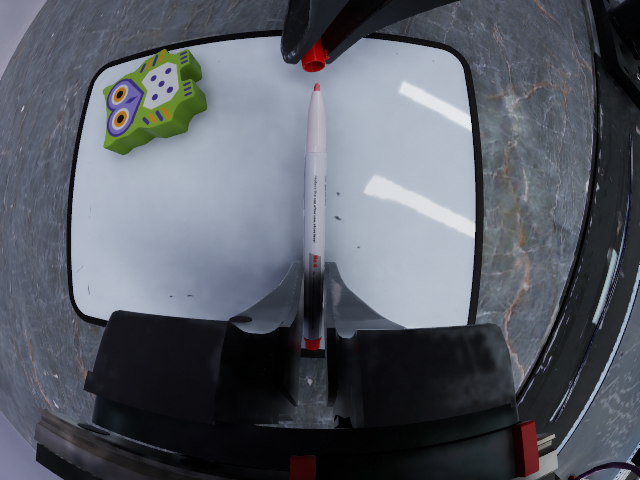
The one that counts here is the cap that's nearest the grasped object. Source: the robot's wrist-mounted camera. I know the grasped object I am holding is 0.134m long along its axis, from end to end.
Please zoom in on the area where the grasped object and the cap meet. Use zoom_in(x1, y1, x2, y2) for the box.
zoom_in(260, 20, 380, 140)
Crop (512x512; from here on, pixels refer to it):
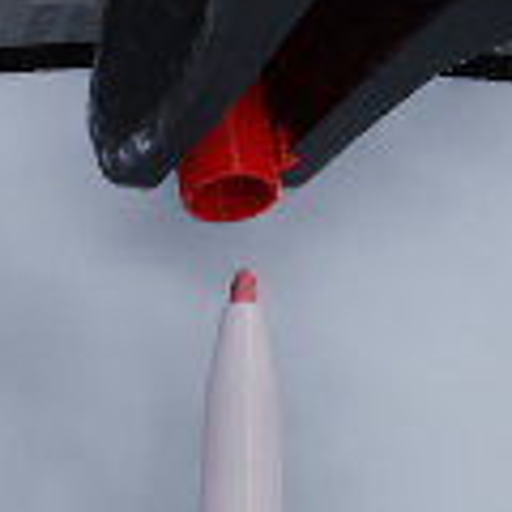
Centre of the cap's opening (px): (231, 198)
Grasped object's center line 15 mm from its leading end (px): (241, 403)
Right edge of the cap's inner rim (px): (272, 191)
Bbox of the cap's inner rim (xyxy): [189, 175, 272, 219]
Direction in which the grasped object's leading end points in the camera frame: [0.02, -0.97, -0.26]
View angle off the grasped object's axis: 73°
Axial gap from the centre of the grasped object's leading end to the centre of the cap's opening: 8 mm
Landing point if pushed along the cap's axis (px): (233, 211)
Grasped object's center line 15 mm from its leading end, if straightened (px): (266, 392)
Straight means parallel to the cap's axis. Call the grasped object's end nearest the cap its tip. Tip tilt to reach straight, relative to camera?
12° away from the camera.
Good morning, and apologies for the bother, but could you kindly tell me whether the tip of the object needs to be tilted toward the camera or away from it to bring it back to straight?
Away
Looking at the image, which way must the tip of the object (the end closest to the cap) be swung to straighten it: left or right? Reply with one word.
left
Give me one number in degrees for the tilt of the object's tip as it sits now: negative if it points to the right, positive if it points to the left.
-11°
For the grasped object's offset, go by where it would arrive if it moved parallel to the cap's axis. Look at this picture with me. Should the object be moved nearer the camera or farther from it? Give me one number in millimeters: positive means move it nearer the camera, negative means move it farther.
+3 mm
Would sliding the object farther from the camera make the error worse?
Yes
